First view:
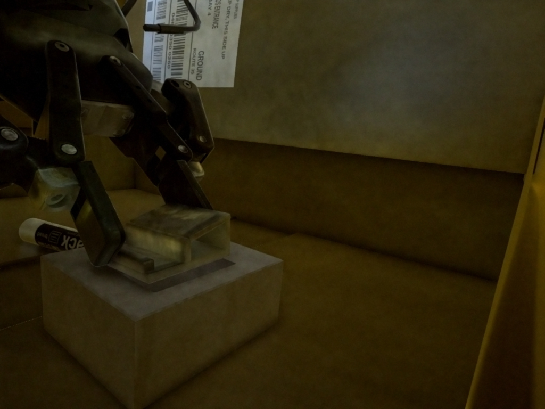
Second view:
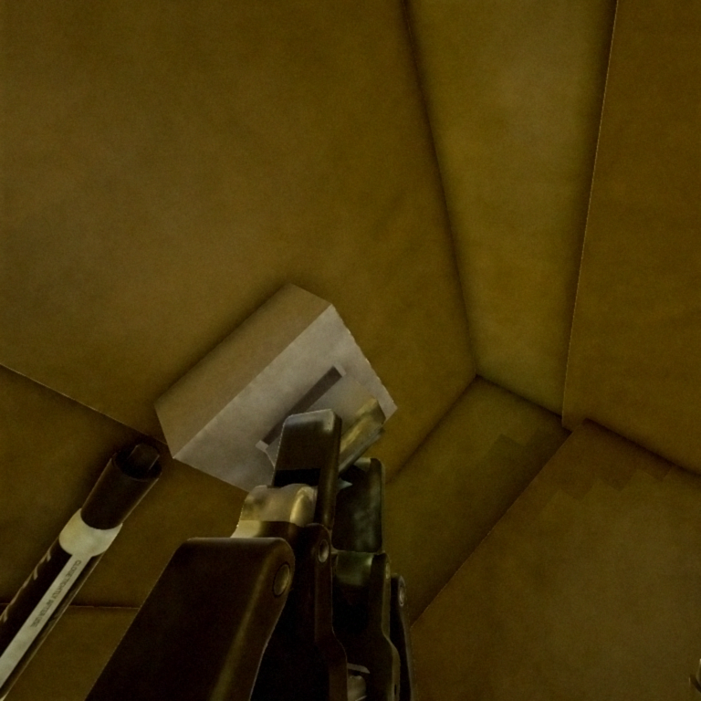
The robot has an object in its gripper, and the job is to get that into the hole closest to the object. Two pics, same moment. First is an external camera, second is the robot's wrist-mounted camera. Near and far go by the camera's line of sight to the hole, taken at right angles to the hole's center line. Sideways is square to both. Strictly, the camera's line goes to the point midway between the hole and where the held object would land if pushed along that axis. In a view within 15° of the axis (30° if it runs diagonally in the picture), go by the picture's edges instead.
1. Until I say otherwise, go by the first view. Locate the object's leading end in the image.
(162, 257)
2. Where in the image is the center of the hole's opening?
(167, 260)
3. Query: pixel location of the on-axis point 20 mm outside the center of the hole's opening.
(168, 217)
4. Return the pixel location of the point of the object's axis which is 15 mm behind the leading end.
(161, 224)
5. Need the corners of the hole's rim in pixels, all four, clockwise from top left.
(93, 257), (175, 239), (236, 263), (154, 292)
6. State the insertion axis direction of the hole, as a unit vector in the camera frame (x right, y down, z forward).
[-0.09, 0.97, 0.20]
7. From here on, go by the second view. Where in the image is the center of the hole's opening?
(323, 426)
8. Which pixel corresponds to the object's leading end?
(329, 431)
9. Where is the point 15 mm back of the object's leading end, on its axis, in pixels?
(349, 455)
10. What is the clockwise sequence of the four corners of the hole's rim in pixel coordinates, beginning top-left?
(337, 361), (375, 411), (311, 481), (254, 445)
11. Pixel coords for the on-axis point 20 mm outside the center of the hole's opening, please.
(351, 454)
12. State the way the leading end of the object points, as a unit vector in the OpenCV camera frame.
[-0.57, -0.45, 0.69]
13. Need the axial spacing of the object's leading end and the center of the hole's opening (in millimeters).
2 mm
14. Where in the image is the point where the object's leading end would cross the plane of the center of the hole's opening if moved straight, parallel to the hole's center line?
(326, 428)
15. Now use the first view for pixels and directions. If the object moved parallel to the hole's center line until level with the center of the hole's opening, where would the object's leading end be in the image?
(162, 262)
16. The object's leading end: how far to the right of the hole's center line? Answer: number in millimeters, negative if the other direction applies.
-2
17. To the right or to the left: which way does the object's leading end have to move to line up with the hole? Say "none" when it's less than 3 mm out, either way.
none
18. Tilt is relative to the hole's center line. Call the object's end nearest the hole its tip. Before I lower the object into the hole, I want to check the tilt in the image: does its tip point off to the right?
Yes
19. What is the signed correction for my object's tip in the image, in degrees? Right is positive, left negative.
-3°
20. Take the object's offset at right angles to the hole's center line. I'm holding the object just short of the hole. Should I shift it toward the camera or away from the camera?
I should shift it away from the camera.
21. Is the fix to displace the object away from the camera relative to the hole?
Yes
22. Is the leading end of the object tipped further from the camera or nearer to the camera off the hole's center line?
Nearer
